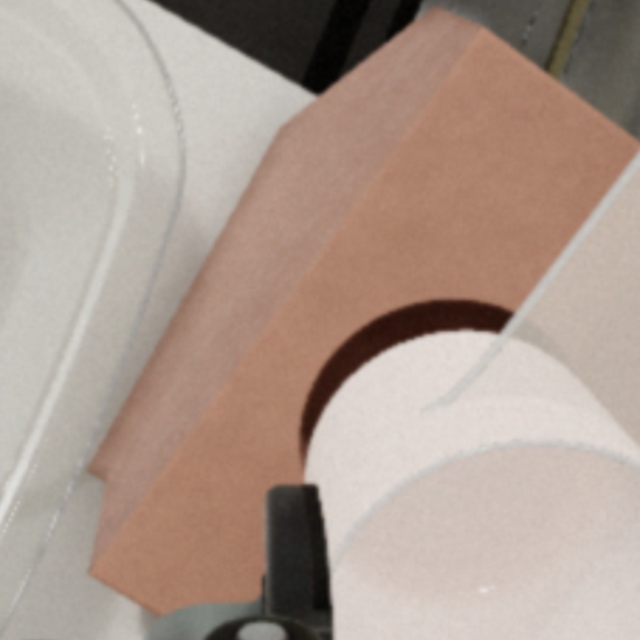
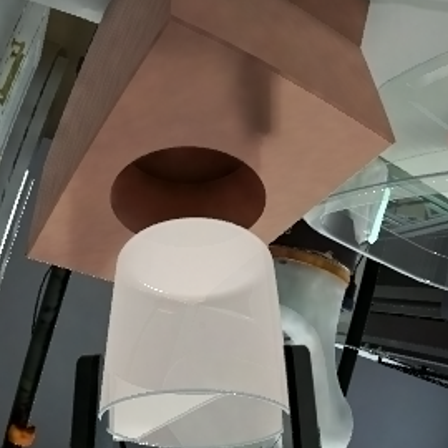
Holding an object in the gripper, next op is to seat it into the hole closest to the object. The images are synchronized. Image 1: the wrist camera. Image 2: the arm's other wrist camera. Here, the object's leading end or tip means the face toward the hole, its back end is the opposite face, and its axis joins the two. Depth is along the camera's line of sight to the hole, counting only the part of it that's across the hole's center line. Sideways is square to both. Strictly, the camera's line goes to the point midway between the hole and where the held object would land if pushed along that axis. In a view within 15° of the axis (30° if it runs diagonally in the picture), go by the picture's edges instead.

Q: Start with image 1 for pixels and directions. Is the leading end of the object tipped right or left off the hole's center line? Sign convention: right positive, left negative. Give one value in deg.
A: 0
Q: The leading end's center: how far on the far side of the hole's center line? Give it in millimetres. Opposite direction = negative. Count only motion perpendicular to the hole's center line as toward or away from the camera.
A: -3.6
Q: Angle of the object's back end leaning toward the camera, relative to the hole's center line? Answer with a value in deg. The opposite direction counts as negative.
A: 0
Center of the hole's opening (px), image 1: [443, 439]
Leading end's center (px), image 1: [453, 468]
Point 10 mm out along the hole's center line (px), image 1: [454, 463]
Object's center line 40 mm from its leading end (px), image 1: [508, 602]
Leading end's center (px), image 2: [195, 261]
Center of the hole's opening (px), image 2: [188, 202]
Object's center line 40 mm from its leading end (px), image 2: [195, 394]
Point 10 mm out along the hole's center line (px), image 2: [188, 228]
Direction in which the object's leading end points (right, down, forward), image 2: [0.02, -0.90, 0.43]
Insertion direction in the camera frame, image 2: [0.02, -0.90, 0.43]
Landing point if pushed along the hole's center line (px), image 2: [194, 208]
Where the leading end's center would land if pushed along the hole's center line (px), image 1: [433, 420]
